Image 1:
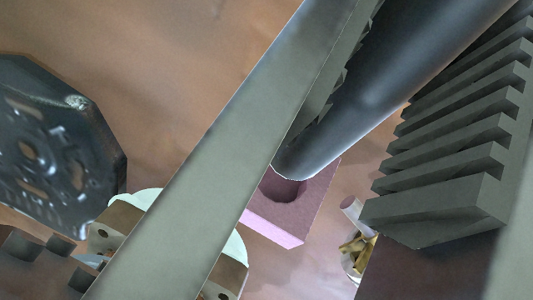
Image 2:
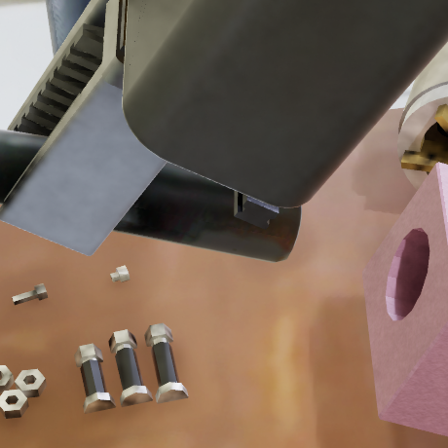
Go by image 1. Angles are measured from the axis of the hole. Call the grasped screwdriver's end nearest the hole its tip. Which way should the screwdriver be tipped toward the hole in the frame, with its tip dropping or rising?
rising

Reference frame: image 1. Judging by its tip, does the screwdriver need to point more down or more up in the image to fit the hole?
up

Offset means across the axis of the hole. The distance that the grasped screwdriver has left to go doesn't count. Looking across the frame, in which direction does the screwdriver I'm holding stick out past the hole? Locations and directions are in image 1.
To the left.

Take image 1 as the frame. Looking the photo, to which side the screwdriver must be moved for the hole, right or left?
Right

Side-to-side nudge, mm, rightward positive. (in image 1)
7 mm

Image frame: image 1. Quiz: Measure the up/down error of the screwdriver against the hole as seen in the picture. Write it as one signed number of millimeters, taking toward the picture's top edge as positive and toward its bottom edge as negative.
-6 mm

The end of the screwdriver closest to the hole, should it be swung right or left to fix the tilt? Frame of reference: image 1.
It should be swung right.

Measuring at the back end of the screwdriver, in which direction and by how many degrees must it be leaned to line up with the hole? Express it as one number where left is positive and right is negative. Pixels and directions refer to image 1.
+7°

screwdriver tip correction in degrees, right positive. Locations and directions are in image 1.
7
